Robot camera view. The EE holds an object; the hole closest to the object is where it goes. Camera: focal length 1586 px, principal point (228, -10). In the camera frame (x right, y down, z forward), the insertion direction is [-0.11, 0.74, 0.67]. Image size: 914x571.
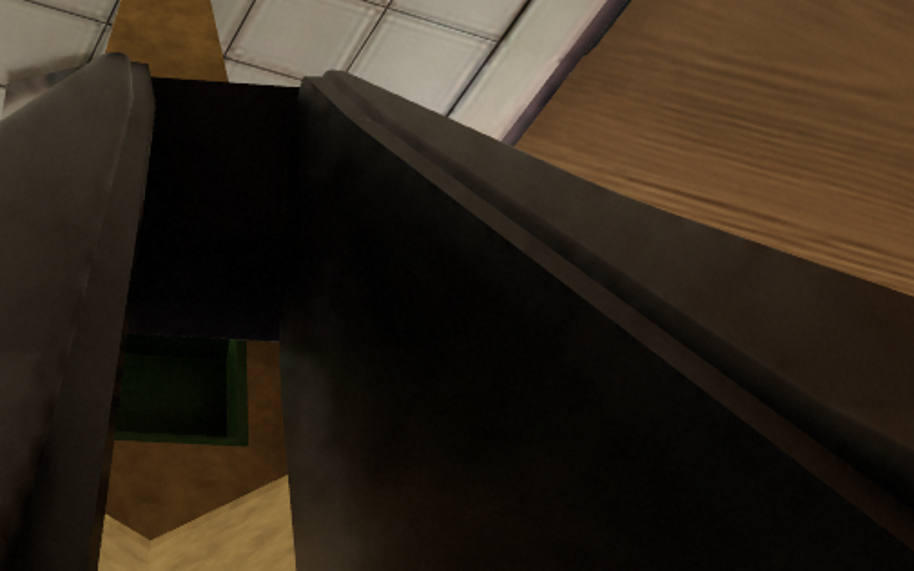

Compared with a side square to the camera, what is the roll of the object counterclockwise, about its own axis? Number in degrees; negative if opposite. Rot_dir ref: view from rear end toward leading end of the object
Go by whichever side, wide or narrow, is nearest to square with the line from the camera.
8
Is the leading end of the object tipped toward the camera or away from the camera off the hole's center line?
Away
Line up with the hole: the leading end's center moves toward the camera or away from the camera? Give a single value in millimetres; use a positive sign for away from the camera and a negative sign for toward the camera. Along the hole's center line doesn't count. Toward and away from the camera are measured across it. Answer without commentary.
4.6
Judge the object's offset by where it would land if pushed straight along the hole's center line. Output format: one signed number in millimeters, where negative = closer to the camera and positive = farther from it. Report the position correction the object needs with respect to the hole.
4.6
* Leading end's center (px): (200, 266)
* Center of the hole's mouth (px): (155, 364)
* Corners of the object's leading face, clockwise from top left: (115, 193), (285, 204), (291, 343), (107, 333)
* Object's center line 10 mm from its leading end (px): (217, 162)
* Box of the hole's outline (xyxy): [68, 296, 238, 437]
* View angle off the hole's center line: 35°
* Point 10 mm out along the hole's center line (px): (167, 277)
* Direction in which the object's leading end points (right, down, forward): [-0.11, 0.71, 0.69]
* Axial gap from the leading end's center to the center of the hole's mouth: 17.5 mm
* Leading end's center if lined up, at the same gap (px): (177, 204)
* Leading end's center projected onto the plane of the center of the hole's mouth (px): (175, 425)
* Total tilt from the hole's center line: 2°
